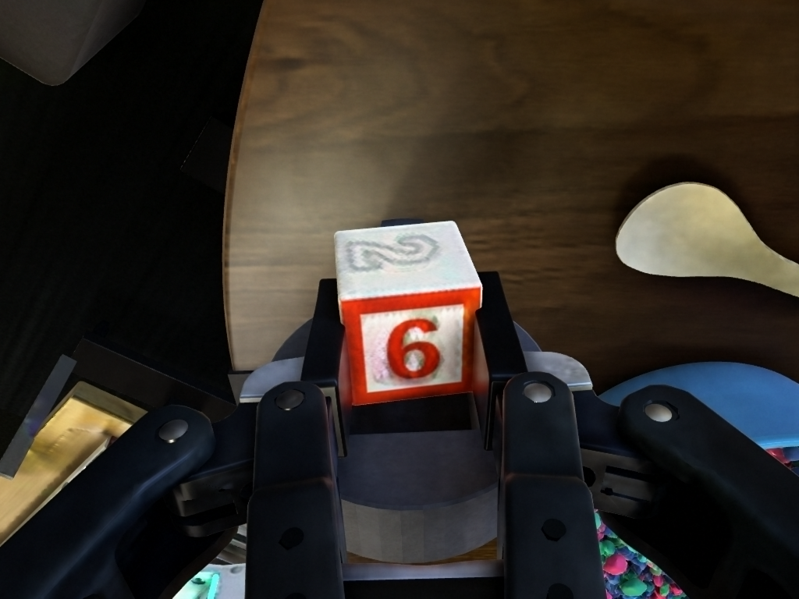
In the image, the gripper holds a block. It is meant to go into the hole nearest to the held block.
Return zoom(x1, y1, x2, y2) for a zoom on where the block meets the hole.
zoom(270, 150, 610, 490)
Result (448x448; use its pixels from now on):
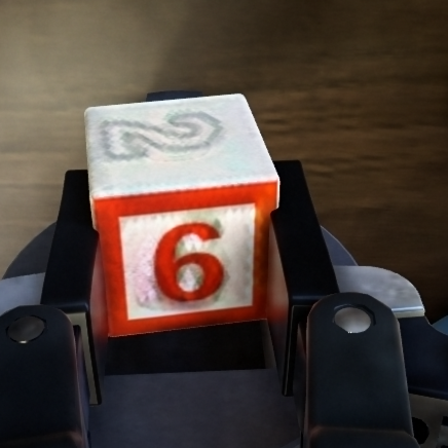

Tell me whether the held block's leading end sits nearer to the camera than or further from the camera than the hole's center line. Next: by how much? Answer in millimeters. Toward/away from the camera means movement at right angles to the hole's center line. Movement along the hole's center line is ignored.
0.4 mm nearer

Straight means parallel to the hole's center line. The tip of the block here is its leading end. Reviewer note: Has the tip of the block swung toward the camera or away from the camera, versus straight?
The tip has swung 6° toward the camera.

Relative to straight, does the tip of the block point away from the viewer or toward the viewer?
toward

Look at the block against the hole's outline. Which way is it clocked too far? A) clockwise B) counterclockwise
B

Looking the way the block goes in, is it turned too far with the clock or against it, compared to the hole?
Against it

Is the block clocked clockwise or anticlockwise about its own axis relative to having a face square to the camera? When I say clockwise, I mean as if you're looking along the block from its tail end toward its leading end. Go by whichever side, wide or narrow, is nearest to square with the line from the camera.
anticlockwise

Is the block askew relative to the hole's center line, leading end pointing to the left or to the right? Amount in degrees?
0°

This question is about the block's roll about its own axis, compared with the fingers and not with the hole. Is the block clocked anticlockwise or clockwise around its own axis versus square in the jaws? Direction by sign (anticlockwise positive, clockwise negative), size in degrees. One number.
6
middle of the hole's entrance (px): (181, 301)
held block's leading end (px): (180, 275)
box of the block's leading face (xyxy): [97, 221, 275, 340]
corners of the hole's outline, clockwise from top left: (99, 243), (259, 238), (278, 370), (88, 376)
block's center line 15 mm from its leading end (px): (178, 209)
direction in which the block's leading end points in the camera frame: [0.03, 0.83, 0.56]
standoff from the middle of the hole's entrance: 7.5 mm
